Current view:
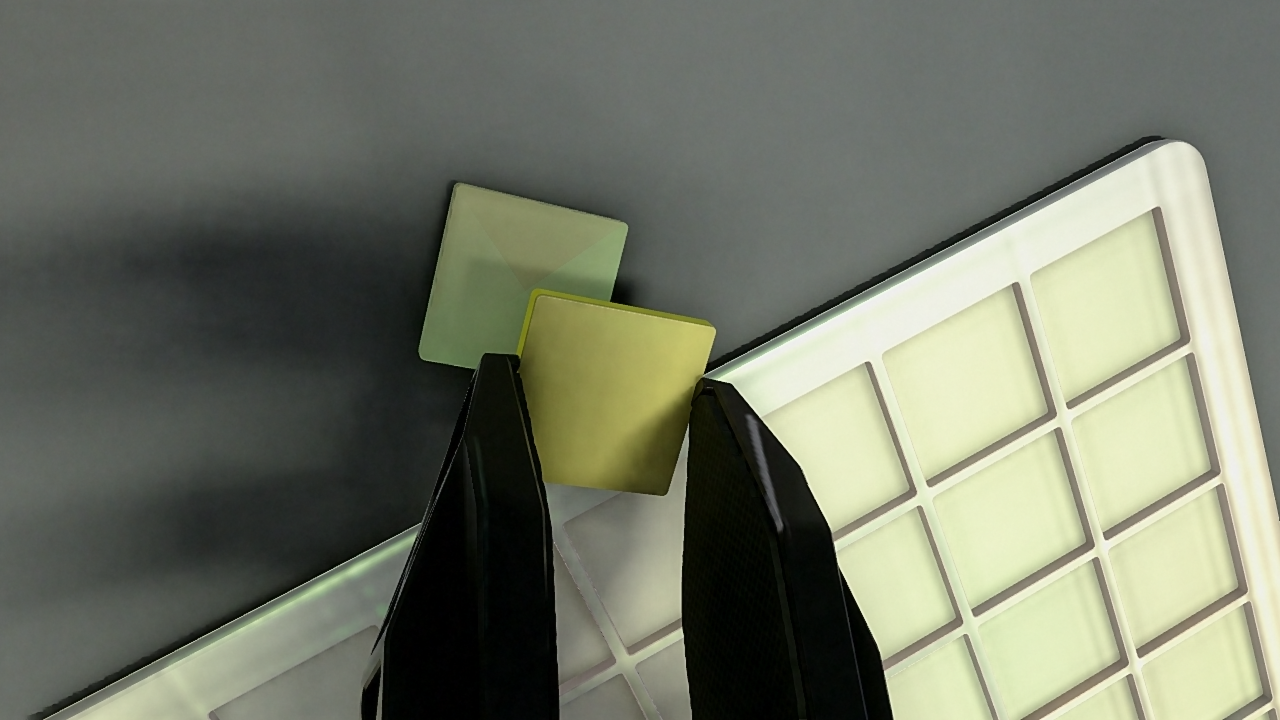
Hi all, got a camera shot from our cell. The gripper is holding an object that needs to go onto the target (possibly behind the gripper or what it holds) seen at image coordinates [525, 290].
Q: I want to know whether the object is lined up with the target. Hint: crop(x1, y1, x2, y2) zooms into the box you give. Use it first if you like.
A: crop(330, 60, 880, 610)
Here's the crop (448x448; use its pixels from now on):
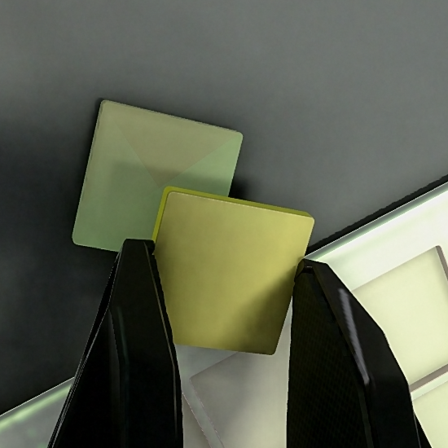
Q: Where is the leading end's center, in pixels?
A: (219, 271)
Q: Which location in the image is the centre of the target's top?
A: (159, 188)
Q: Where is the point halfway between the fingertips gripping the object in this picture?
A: (225, 258)
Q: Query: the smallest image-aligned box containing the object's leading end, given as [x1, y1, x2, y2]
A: [128, 184, 309, 348]
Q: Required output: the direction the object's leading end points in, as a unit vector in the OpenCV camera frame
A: [-0.30, -0.33, 0.89]
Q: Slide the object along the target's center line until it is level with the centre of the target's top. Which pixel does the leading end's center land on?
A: (200, 249)
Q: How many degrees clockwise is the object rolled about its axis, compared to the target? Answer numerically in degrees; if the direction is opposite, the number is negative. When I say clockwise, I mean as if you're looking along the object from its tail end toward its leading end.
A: 0
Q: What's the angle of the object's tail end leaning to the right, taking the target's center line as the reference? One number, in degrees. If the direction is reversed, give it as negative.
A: +2
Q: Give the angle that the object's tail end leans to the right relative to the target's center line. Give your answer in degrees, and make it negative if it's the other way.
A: +2
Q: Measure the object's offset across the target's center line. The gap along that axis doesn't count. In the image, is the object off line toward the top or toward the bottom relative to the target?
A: Toward the bottom
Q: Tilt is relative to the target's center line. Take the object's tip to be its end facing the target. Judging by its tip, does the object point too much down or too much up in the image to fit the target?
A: up
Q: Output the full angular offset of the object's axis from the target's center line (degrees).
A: 5°
